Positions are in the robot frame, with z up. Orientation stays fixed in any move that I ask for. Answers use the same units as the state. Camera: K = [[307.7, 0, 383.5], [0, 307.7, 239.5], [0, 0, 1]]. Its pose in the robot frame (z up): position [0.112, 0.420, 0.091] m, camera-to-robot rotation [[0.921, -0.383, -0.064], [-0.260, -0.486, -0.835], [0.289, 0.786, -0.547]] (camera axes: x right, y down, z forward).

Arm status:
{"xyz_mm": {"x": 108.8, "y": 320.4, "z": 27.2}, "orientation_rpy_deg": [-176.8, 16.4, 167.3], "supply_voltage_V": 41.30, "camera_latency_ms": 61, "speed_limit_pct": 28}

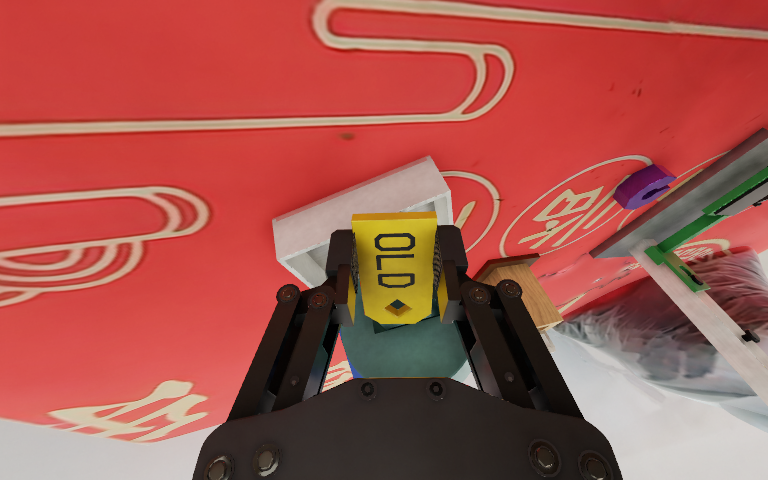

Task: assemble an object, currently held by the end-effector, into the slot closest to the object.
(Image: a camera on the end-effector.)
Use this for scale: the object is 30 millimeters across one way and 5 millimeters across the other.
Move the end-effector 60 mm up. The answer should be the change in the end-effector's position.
{"x": 0.0, "y": 0.0, "z": 60.0}
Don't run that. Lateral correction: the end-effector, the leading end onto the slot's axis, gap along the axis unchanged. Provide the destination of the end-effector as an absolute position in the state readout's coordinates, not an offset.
{"x": 111.7, "y": 320.4, "z": 24.0}
